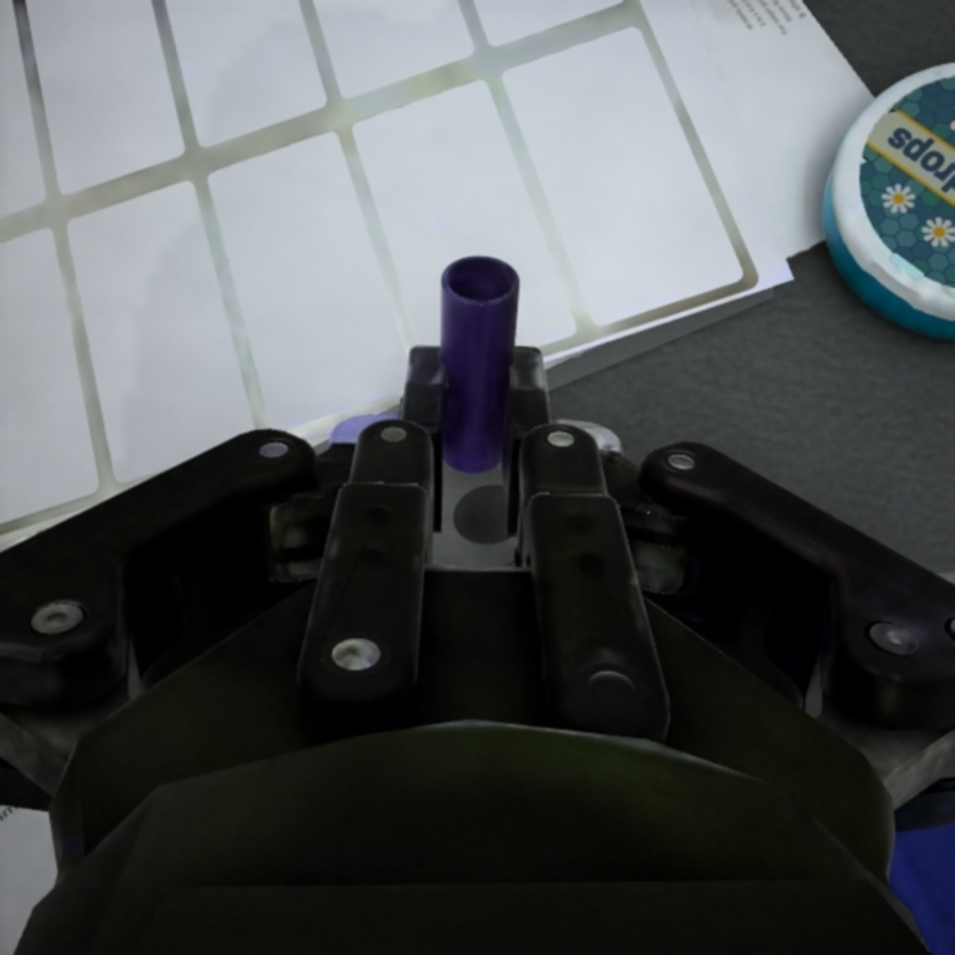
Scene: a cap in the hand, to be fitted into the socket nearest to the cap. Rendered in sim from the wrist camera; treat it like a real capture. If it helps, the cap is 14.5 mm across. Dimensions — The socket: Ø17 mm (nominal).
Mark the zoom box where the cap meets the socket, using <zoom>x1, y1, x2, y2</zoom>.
<zoom>250, 220, 640, 610</zoom>
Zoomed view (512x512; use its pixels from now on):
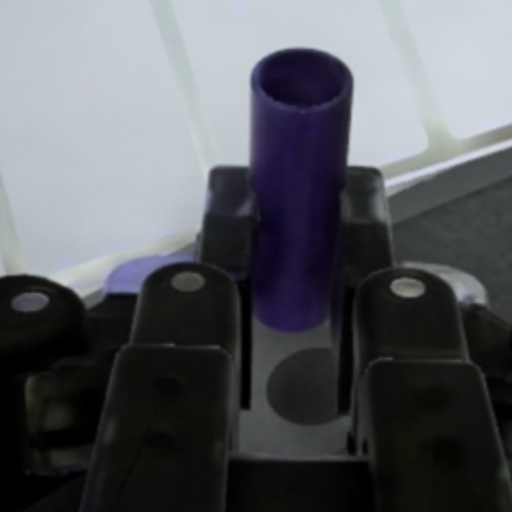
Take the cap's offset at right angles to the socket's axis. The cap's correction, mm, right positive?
0.8 mm
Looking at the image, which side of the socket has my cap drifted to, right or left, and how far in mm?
Left, 0.8 mm
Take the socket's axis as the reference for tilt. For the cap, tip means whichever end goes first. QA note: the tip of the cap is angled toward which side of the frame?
Left
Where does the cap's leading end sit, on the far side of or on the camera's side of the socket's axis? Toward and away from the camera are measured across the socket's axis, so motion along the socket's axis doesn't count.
far side
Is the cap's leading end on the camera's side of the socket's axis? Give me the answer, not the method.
no
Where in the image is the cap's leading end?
(291, 300)
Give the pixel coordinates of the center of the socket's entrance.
(314, 385)
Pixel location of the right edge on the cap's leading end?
(334, 296)
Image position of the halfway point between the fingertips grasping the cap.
(296, 227)
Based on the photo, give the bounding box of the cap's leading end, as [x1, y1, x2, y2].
[247, 268, 335, 333]
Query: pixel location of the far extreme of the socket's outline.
(306, 348)
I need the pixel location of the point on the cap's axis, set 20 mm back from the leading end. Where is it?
(295, 212)
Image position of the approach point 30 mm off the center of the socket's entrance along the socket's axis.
(289, 267)
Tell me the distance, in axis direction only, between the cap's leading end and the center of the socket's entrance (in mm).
18.1
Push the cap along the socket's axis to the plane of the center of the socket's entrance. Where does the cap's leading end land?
(306, 368)
